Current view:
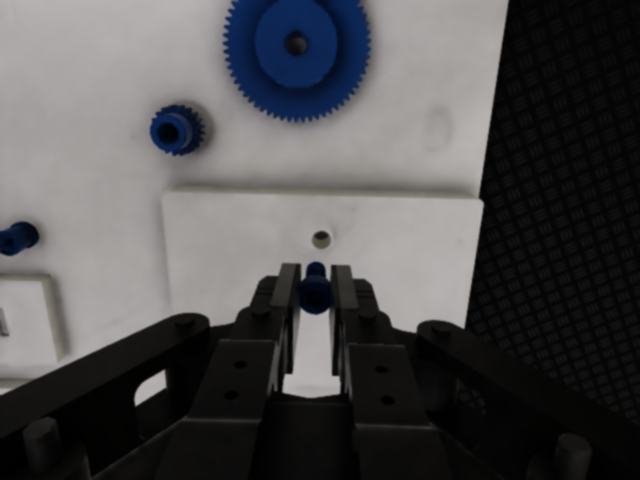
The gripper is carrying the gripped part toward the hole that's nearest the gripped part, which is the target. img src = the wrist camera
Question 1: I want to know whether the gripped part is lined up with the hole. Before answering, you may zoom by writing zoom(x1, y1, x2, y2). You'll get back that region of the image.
zoom(250, 190, 370, 310)
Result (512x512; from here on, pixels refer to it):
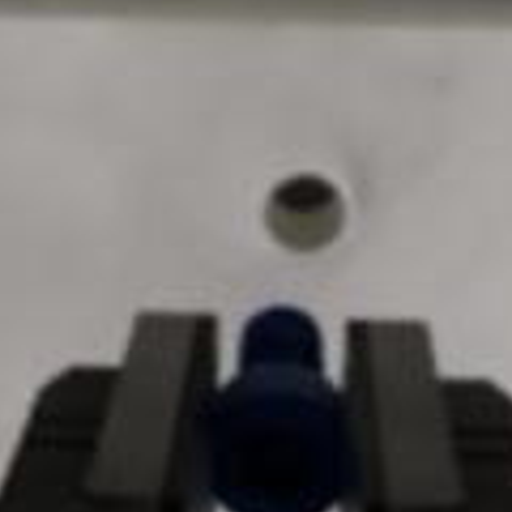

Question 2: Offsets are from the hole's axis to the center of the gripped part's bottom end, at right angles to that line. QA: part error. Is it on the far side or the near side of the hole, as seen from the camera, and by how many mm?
Far side, 1.8 mm

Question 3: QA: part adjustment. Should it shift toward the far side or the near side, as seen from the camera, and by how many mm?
Near side, 1.8 mm

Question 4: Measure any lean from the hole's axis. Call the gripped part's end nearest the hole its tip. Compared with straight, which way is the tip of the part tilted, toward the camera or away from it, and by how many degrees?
Away from the camera, 2°

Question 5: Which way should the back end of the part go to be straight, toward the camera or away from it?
Away from the camera, by 2°.

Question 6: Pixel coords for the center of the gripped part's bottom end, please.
(281, 342)

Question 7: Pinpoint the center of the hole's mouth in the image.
(304, 214)

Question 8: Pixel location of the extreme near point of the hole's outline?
(304, 175)

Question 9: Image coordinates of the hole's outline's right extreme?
(345, 213)

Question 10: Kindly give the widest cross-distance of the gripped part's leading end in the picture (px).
83 px

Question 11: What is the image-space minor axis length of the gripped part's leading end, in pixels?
77 px

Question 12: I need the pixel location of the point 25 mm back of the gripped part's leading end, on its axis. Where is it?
(278, 450)

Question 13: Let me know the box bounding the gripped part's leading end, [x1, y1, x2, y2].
[240, 303, 322, 380]

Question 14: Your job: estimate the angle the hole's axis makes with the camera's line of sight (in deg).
19°

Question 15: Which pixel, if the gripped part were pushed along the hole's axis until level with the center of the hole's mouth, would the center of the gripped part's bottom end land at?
(280, 229)
